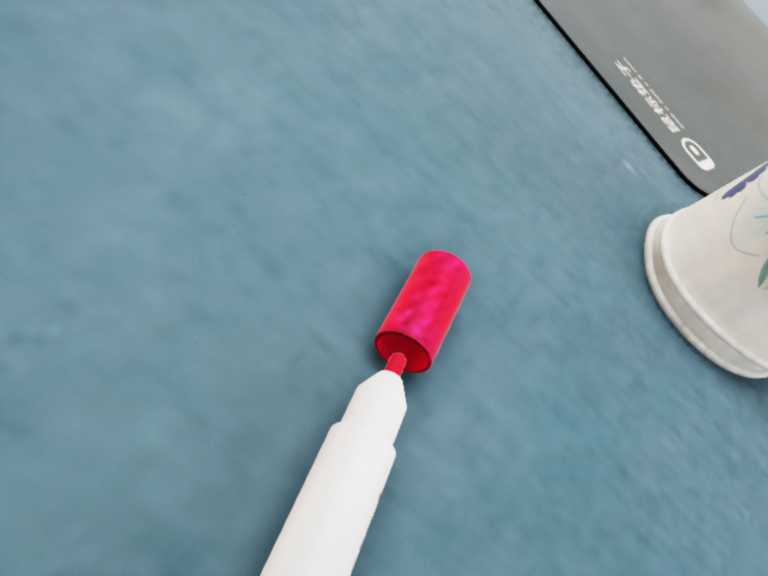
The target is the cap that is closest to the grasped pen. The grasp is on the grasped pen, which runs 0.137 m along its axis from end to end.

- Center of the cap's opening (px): (402, 353)
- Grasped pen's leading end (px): (400, 355)
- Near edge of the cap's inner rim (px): (409, 339)
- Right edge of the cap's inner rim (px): (426, 366)
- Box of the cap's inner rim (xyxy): [377, 334, 427, 371]
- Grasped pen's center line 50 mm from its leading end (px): (309, 568)
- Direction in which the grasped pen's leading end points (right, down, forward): [0.34, -0.67, 0.66]
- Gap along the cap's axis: 5.0 mm
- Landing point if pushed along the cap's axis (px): (408, 339)

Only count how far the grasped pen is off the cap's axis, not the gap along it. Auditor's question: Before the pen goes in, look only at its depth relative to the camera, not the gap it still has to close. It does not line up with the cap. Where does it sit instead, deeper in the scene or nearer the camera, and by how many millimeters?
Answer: Nearer the camera, 6.4 mm

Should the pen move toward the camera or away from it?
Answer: away

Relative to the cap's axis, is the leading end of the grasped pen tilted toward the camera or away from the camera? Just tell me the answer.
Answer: Away

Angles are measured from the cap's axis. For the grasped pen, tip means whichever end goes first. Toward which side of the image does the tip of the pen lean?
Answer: Left

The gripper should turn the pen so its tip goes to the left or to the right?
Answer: So the tip goes to the right.
